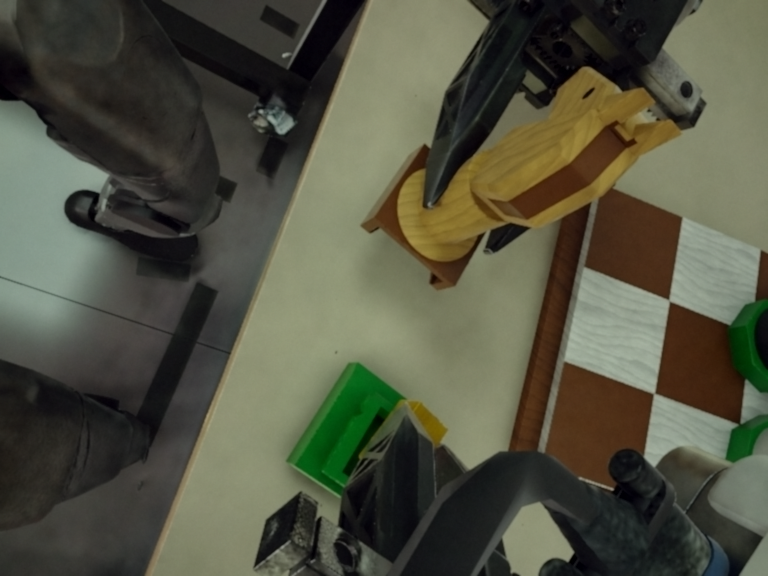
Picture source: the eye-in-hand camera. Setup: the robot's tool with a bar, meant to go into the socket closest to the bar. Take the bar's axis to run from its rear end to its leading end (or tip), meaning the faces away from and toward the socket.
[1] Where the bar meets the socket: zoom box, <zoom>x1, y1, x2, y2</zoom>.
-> <zoom>290, 310, 480, 500</zoom>
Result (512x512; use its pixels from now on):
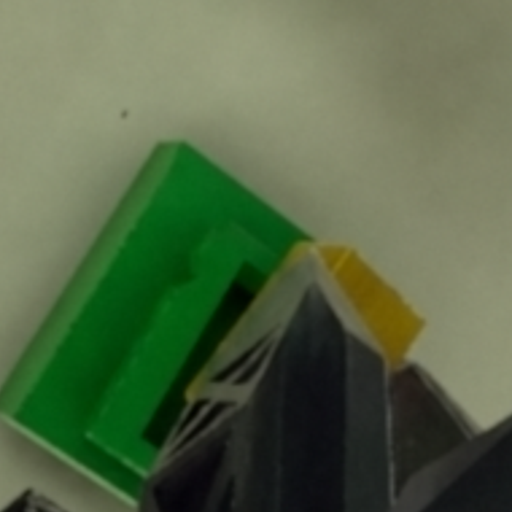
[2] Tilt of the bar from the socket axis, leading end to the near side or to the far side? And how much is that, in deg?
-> 1° to the near side
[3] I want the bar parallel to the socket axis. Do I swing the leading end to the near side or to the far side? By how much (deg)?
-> 1° to the far side
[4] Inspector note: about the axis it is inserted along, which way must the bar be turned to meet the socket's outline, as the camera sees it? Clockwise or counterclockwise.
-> counterclockwise
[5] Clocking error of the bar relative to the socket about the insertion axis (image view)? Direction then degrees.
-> CW 8 deg
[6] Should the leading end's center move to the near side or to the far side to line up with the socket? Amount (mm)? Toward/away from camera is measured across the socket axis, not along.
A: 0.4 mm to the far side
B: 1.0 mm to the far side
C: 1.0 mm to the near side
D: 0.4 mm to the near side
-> C
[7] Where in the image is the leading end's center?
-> x=280, y=353
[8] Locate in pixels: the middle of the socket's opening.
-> x=241, y=379
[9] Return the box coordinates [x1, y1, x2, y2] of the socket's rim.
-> [138, 257, 337, 505]
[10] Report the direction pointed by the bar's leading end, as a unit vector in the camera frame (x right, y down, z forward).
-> [-0.45, 0.14, 0.88]
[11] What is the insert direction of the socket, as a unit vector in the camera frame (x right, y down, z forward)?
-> [-0.43, 0.14, 0.89]
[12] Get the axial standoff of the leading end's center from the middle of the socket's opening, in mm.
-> 7.7
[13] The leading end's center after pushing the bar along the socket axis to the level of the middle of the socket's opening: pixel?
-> x=255, y=347
